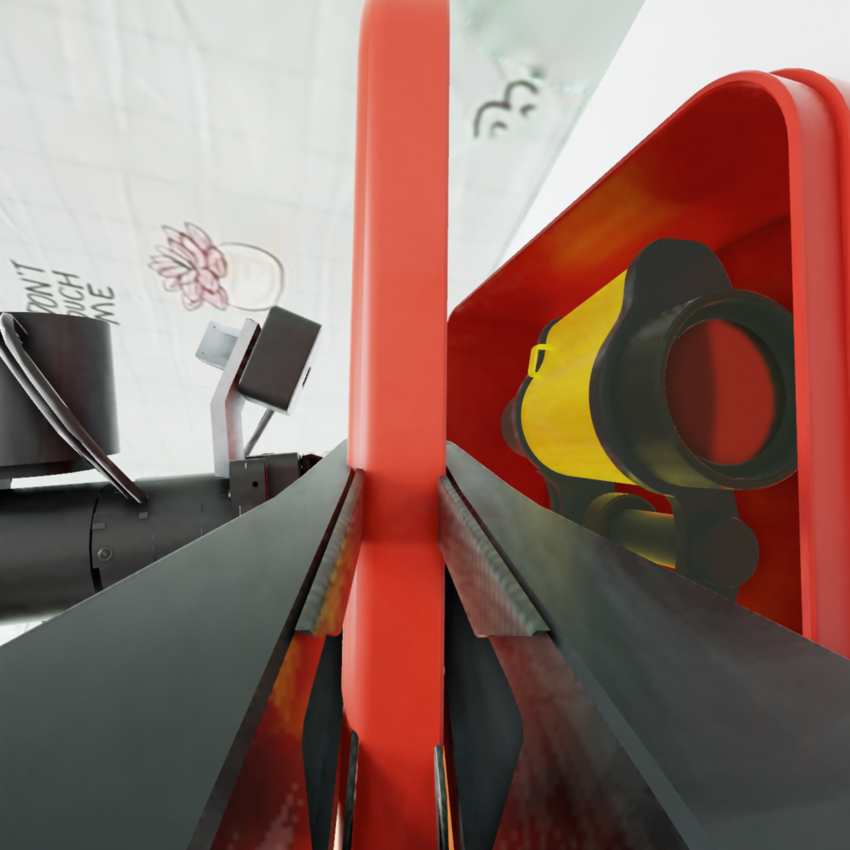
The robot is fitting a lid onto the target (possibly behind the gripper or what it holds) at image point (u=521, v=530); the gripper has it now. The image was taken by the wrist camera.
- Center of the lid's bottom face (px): [426, 497]
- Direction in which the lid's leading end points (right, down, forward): [1.00, 0.01, 0.02]
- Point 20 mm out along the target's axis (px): [458, 529]
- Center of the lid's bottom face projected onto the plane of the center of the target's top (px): [509, 499]
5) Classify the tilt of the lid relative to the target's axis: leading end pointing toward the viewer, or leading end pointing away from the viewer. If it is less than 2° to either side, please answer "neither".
Toward
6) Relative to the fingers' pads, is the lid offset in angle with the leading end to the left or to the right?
Right
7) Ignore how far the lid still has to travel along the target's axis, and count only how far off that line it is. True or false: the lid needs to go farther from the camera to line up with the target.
False
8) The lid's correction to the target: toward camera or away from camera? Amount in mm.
Toward camera, 8.1 mm.
